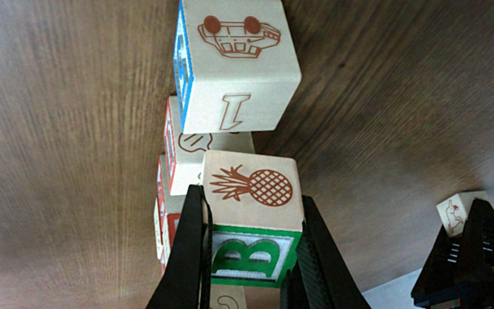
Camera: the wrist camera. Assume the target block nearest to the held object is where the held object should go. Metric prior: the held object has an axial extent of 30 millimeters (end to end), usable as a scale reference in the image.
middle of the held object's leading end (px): [243, 184]
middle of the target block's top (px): [211, 179]
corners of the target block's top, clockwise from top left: [175, 165], [257, 160], [240, 191], [169, 196]
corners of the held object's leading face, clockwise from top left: [204, 147], [297, 157], [277, 216], [195, 209]
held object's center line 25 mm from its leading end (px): [246, 245]
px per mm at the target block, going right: 2.6
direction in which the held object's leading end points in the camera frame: [-0.03, -0.68, 0.74]
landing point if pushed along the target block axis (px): [238, 154]
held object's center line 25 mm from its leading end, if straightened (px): [257, 257]
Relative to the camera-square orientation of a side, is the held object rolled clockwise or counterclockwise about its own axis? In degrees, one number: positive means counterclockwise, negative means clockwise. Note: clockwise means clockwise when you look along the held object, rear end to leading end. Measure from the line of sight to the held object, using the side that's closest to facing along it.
-11
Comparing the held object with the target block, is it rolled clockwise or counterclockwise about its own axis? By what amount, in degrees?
counterclockwise, 1°
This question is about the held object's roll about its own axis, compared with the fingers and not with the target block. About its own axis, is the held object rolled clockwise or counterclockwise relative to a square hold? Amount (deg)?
counterclockwise, 3°
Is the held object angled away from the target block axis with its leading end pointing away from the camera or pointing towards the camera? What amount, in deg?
away, 22°
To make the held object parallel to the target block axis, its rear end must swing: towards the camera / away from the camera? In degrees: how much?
away, 22°
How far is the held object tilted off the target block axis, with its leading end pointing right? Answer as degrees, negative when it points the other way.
7
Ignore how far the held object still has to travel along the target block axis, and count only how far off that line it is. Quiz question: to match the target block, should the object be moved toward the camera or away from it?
Away from it
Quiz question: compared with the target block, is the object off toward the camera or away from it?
Toward it
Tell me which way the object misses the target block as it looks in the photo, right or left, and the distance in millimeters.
Right, 11.3 millimeters
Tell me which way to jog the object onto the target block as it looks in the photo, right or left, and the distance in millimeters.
Left, 11.3 millimeters
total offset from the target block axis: 21.5 mm
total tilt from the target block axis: 23°
